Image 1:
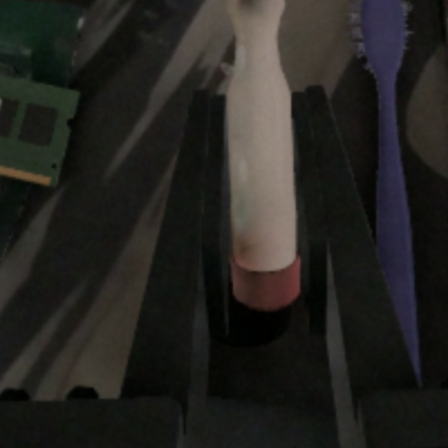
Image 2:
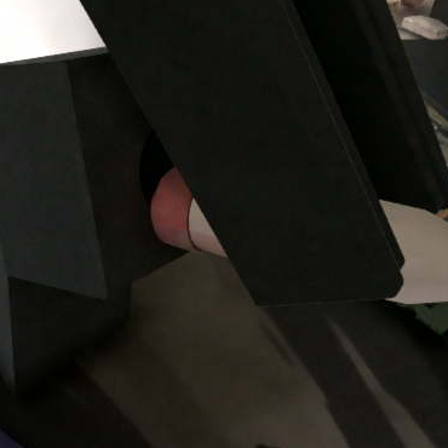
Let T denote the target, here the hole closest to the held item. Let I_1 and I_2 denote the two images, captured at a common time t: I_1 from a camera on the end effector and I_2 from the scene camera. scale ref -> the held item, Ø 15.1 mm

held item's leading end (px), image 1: (266, 295)
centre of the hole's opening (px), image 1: (246, 314)
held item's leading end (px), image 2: (171, 203)
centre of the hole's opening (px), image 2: (176, 168)
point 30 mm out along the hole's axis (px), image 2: (318, 177)
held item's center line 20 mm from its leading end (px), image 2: (265, 224)
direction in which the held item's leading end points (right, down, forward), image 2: [-0.82, -0.16, 0.55]
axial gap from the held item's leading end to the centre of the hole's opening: 1 mm
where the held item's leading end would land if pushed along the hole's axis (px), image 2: (168, 203)
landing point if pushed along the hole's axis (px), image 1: (266, 298)
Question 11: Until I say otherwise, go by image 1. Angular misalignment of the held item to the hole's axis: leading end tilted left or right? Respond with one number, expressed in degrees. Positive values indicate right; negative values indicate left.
1
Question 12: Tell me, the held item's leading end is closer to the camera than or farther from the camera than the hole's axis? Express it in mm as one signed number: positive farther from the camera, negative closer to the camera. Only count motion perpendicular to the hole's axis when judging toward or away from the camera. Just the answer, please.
5
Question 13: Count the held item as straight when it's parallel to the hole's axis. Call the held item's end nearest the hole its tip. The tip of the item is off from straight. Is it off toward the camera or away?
toward
